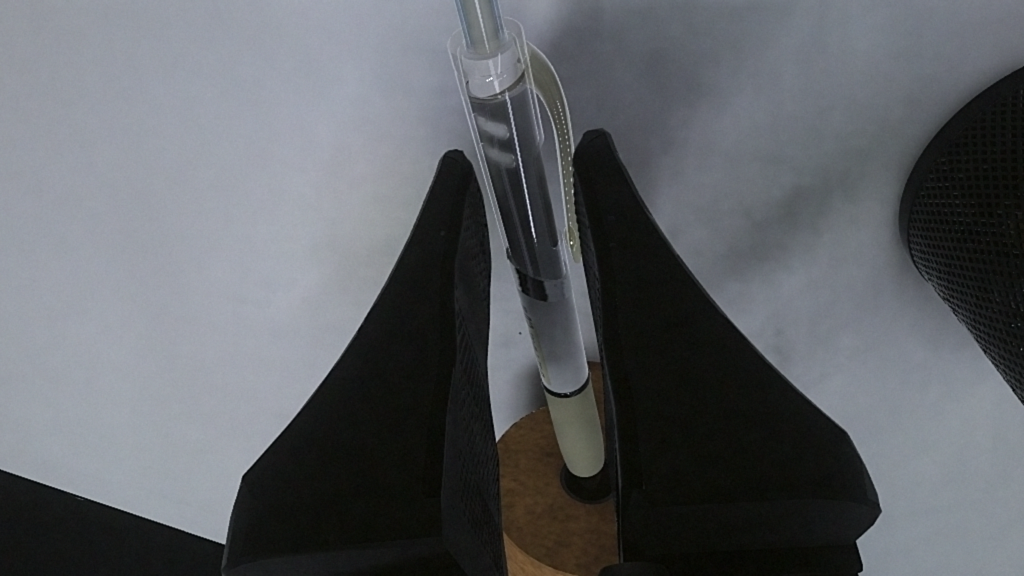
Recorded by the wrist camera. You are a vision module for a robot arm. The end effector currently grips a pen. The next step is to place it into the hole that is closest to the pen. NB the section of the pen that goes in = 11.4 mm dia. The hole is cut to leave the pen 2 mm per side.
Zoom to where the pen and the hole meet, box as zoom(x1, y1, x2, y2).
zoom(500, 330, 710, 540)
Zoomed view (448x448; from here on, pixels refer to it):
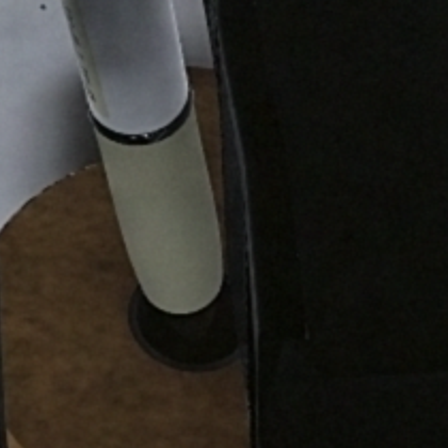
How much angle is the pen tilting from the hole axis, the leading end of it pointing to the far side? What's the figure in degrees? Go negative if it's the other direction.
+11
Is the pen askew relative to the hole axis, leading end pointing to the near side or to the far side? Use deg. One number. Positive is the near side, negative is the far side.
-11
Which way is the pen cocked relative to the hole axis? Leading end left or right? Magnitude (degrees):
right, 9°
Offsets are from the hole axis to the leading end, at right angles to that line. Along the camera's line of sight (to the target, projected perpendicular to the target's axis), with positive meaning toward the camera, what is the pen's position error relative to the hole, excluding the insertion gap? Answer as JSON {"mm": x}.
{"mm": 2.8}
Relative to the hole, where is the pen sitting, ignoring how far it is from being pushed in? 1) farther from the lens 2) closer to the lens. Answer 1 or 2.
2
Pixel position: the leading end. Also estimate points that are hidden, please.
[194, 328]
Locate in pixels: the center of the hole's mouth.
[192, 316]
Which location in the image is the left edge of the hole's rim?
[136, 309]
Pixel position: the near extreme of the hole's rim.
[187, 364]
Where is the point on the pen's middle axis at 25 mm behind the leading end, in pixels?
[171, 235]
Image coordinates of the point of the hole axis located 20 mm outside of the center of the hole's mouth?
[200, 221]
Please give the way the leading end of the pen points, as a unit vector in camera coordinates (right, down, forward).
[0.19, 0.67, 0.71]
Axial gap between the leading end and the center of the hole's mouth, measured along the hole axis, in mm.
1.1 mm
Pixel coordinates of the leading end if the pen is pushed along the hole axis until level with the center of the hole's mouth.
[193, 333]
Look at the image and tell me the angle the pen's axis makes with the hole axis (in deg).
14°
